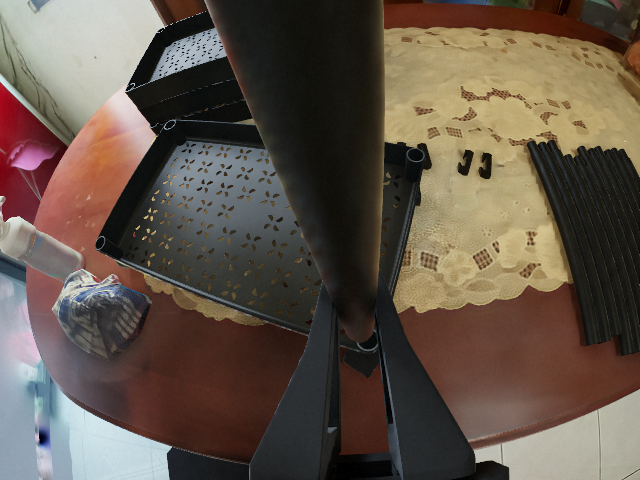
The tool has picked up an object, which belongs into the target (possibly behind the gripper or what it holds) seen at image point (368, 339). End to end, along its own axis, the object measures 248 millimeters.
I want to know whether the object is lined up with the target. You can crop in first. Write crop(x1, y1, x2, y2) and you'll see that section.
crop(320, 290, 420, 390)
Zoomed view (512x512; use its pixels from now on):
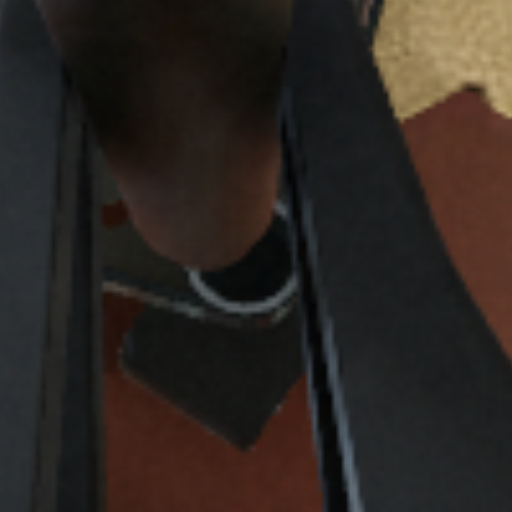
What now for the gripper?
Shift the object 4.5 mm to the right and 0.9 mm toward the bottom of the picture. Then slide it straight in.
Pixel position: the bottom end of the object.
[206, 217]
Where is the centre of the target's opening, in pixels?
[246, 252]
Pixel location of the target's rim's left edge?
[196, 255]
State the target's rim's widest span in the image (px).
100
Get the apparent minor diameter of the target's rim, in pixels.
96
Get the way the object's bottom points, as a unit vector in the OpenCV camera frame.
[0.14, 0.42, 0.89]
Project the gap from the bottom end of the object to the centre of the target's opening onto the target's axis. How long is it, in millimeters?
Can't tell exactly when looking along the axis: roughly 26 to 50 mm. A look from the side would settle it.
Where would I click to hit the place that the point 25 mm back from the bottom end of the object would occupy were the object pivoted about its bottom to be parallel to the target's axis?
[198, 183]
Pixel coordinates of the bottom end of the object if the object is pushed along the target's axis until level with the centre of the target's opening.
[213, 248]
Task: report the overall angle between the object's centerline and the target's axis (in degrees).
1
